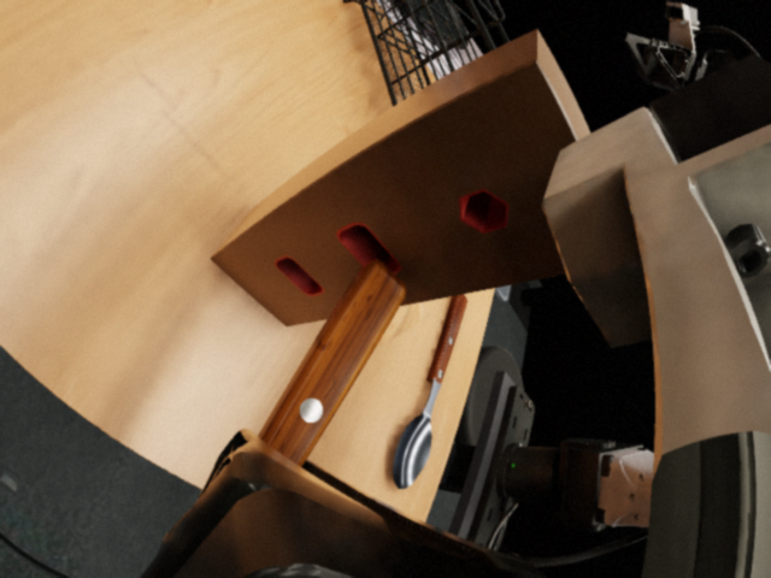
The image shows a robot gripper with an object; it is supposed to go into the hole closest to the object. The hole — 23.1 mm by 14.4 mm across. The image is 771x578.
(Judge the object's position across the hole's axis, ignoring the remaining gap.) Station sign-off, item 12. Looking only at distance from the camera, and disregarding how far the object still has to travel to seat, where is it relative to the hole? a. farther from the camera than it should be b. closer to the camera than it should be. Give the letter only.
a

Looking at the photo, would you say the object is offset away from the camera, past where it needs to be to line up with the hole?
Yes

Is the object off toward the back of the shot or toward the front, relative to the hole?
Toward the back

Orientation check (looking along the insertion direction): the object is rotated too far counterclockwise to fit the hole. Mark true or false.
True

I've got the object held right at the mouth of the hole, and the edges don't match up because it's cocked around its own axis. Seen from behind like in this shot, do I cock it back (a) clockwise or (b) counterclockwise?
a

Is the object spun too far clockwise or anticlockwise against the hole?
anticlockwise

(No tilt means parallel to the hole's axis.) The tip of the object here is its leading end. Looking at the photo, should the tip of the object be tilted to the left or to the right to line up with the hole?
To the left.

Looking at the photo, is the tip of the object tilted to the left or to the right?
To the right.

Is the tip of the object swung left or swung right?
It's swung right.

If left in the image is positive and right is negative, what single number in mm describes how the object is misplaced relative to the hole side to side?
-10 mm

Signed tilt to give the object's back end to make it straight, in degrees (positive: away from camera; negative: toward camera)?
-5°
